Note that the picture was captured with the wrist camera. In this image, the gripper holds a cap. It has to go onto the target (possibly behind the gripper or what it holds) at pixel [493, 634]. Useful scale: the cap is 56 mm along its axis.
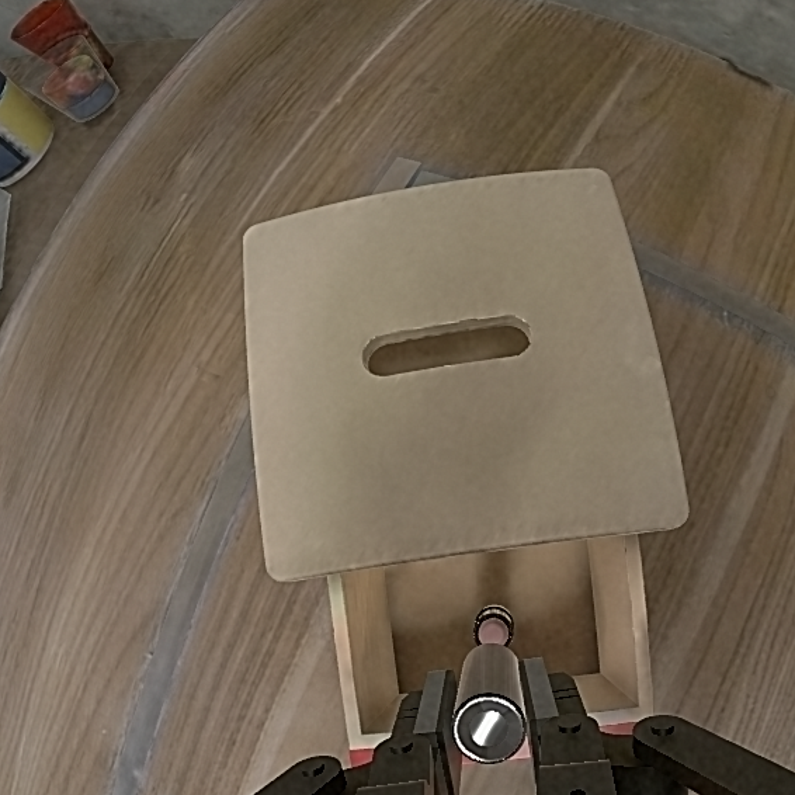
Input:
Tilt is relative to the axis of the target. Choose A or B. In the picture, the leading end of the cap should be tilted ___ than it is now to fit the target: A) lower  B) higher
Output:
A

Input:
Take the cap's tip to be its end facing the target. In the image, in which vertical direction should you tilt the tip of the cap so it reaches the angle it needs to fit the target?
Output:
Down

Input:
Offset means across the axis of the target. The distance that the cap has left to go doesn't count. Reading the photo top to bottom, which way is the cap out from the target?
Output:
Toward the bottom

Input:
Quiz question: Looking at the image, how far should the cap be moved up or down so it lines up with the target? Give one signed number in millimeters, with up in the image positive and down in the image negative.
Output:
+9.5 mm

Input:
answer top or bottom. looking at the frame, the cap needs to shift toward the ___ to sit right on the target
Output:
top
